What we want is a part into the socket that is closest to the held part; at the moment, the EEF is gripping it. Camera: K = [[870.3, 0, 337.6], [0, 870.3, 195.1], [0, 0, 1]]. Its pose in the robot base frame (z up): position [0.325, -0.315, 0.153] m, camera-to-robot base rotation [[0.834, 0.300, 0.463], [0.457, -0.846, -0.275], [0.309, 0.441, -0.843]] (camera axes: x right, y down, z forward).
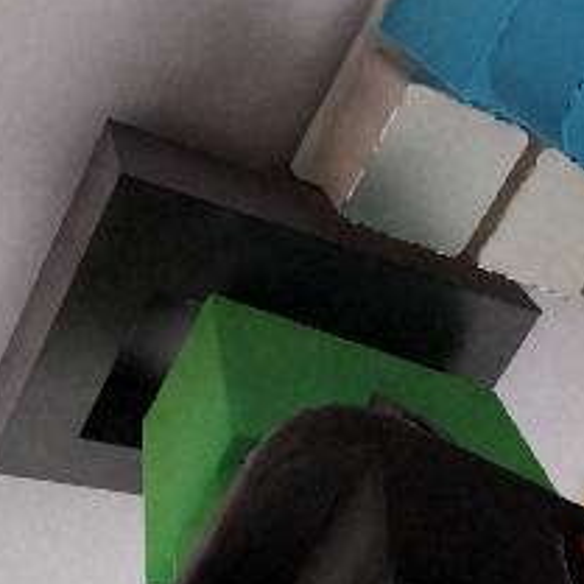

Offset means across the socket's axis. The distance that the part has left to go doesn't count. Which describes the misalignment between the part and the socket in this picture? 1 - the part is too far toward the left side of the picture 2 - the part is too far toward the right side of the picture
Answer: 2

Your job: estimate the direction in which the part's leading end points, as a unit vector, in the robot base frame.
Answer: [0.11, -0.01, -0.99]

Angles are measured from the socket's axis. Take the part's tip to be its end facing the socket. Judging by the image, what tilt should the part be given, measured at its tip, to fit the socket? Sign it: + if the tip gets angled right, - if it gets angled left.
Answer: -4°

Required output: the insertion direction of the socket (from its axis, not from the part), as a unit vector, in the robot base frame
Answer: [0.00, 0.00, -1.00]

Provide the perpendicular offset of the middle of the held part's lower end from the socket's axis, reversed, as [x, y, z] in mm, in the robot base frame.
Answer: [-6.2, -6.1, 0.0]

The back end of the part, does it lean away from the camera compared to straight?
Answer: No
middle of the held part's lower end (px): x=326, y=407
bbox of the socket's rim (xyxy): [77, 288, 447, 490]
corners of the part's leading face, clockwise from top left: x=210, y=291, x=496, y=390, x=423, y=503, x=140, y=425
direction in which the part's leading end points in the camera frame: [-0.21, -0.40, 0.89]
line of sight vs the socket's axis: 42°
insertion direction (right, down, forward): [-0.31, -0.44, 0.84]
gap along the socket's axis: 7.5 mm
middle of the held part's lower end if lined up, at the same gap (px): x=283, y=426
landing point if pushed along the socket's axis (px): x=315, y=382
